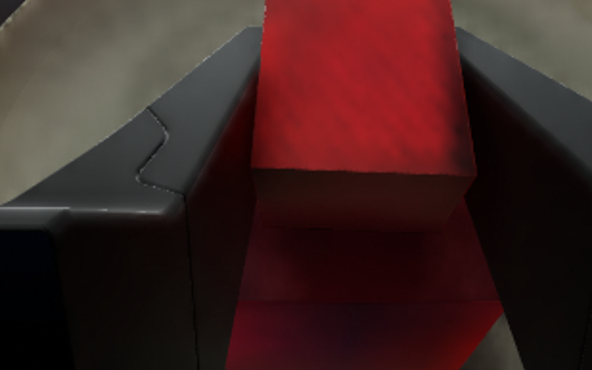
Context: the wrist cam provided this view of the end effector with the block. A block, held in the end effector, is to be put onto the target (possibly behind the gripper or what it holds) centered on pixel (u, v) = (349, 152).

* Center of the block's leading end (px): (349, 142)
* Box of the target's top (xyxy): [204, 42, 514, 305]
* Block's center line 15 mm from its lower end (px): (354, 109)
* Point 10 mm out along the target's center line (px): (353, 125)
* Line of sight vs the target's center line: 27°
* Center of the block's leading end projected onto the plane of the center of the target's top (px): (347, 153)
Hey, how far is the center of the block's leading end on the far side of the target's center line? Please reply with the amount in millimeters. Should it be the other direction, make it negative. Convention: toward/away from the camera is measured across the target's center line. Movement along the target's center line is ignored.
-0.4
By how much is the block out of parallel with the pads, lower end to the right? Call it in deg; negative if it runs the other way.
0
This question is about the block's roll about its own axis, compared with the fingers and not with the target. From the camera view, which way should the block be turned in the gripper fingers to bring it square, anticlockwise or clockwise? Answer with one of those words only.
anticlockwise
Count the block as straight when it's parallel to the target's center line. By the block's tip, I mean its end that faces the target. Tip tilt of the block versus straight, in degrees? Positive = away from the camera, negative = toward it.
+7°
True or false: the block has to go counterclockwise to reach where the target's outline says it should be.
True.
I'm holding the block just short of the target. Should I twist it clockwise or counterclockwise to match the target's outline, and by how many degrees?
Counterclockwise, 2 degrees.
